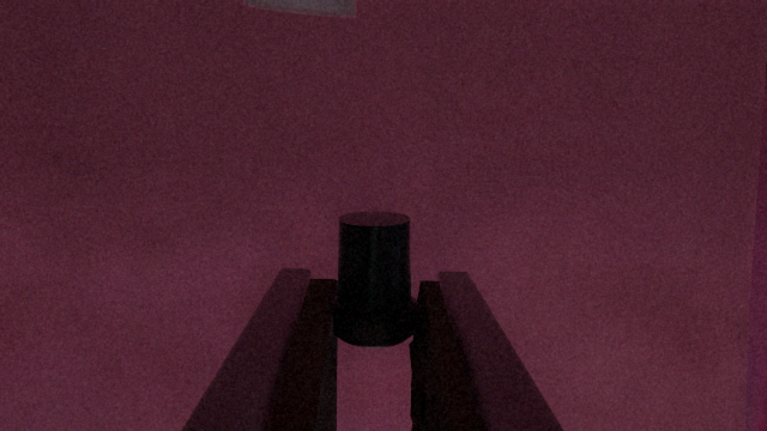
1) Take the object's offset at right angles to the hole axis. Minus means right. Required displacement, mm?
8.3 mm
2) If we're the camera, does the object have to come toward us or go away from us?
toward us
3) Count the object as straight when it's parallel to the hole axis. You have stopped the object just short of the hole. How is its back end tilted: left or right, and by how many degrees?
Right, 5°
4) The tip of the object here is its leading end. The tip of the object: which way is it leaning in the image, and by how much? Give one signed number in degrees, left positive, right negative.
5°
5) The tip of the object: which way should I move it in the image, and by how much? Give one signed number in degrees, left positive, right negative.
-5°
